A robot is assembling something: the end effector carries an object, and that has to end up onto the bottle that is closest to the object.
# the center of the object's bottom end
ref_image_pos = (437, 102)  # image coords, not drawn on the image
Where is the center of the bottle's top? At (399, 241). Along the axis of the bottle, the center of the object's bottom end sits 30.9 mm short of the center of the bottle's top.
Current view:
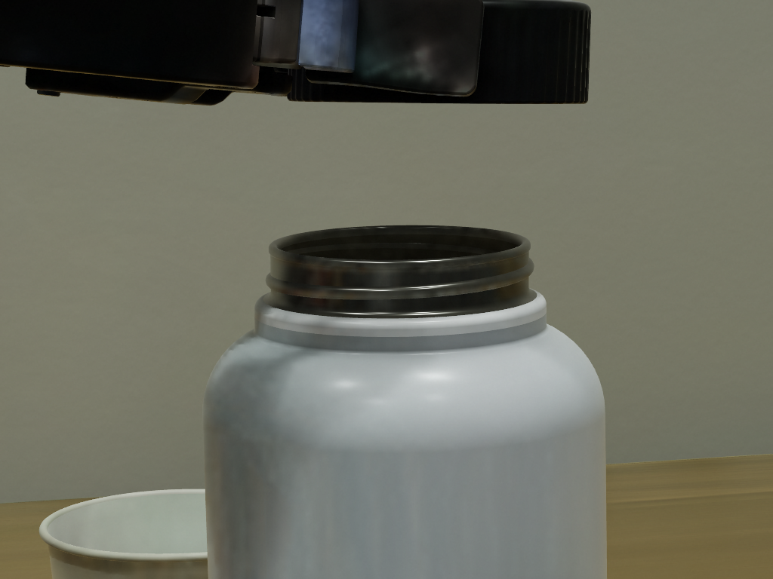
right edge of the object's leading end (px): (588, 104)
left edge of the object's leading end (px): (286, 101)
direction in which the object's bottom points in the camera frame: [-0.01, 1.00, 0.07]
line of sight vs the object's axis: 90 degrees
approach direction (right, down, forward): [0.01, 0.99, 0.16]
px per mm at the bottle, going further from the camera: 0.6
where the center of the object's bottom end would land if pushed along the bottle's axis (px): (438, 237)
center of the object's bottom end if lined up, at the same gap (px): (398, 105)
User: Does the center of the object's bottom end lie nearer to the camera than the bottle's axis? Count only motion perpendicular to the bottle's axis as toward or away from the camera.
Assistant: no
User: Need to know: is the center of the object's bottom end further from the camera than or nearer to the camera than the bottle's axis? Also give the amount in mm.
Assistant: 6 mm further
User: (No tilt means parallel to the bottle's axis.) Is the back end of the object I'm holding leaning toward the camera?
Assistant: No.
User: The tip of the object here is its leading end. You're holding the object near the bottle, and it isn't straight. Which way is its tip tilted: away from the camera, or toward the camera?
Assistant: toward
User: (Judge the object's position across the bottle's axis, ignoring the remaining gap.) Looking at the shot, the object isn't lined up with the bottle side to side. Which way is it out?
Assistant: Right
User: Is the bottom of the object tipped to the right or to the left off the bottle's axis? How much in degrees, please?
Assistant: 1 degree left
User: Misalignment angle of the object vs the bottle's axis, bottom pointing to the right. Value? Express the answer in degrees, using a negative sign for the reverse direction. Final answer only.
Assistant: -1
